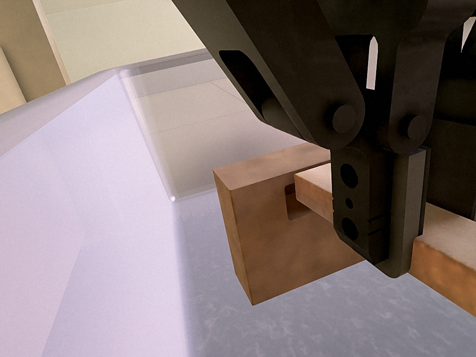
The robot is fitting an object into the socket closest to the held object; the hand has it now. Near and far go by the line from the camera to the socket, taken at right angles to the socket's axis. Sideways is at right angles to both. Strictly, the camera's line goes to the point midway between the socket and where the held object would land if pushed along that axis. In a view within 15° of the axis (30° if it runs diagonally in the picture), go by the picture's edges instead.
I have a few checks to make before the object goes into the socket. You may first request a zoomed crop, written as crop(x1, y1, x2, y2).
crop(250, 120, 380, 250)
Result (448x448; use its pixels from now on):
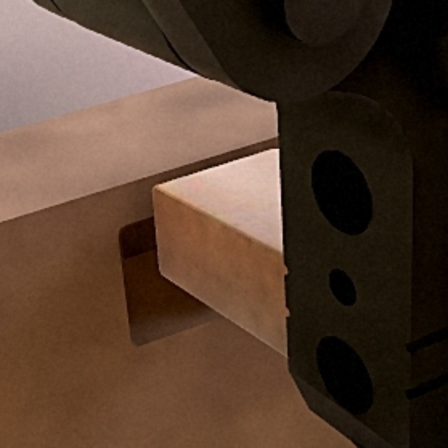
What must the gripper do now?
Tilt the object's rear end 3 degrees toward the bottom of the picture, pivoting on its leading end. Shift the object 6 mm toward the bottom of the picture and 5 mm further from the camera. Then push it straight in.
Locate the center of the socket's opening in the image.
(207, 262)
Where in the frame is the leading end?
(216, 210)
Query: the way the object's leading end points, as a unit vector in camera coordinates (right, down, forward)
[-0.38, -0.31, 0.87]
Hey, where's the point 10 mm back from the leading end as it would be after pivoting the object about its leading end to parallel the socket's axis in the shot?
(263, 240)
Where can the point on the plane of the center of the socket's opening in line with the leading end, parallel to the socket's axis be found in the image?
(208, 204)
